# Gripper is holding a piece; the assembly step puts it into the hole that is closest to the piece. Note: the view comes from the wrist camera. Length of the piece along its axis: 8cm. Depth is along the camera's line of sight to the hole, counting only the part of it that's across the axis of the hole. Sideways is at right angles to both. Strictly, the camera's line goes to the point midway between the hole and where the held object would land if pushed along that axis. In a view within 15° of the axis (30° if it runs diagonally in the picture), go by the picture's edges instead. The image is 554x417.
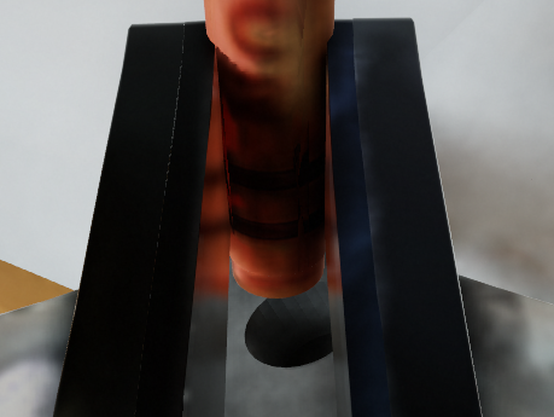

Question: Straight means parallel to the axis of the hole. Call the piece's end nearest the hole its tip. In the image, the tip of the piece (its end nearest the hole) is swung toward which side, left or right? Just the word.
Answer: left

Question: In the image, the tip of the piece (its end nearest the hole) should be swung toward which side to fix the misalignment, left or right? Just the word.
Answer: right

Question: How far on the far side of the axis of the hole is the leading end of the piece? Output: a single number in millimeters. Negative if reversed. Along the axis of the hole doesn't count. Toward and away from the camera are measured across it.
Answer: +2

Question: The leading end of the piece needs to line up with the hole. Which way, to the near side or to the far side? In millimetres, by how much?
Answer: near side, 2 mm

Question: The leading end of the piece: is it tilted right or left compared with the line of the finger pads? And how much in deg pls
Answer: 0 deg

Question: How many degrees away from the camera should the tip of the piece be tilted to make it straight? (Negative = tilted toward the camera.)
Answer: -10°

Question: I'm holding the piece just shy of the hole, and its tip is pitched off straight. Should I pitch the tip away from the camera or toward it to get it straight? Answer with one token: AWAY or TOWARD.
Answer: TOWARD

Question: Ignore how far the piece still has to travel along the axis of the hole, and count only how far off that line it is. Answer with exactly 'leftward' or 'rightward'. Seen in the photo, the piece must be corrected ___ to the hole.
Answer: leftward
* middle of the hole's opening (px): (299, 322)
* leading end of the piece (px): (278, 271)
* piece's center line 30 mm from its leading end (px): (268, 28)
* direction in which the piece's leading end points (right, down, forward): [0.04, 0.71, 0.70]
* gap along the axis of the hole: 6 mm
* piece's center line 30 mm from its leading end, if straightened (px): (138, 51)
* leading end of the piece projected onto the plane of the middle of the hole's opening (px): (300, 306)
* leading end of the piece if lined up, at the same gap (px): (277, 288)
